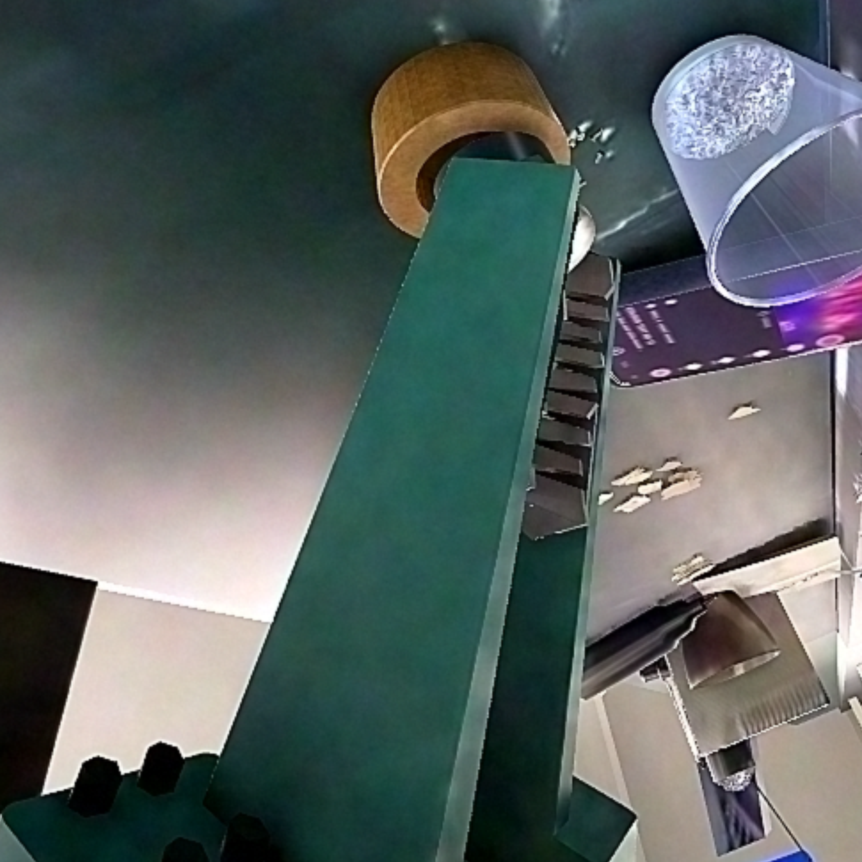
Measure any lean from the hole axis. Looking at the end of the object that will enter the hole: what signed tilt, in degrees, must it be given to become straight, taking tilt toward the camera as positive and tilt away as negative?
-5°

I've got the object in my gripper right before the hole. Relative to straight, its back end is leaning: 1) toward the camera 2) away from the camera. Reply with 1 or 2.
2

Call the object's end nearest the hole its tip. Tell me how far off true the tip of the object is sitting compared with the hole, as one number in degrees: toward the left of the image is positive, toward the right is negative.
3°

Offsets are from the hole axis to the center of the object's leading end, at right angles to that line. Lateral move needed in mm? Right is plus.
-3.6 mm

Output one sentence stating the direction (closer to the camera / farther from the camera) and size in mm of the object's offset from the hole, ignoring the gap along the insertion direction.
The object is 2.8 mm closer to the camera.
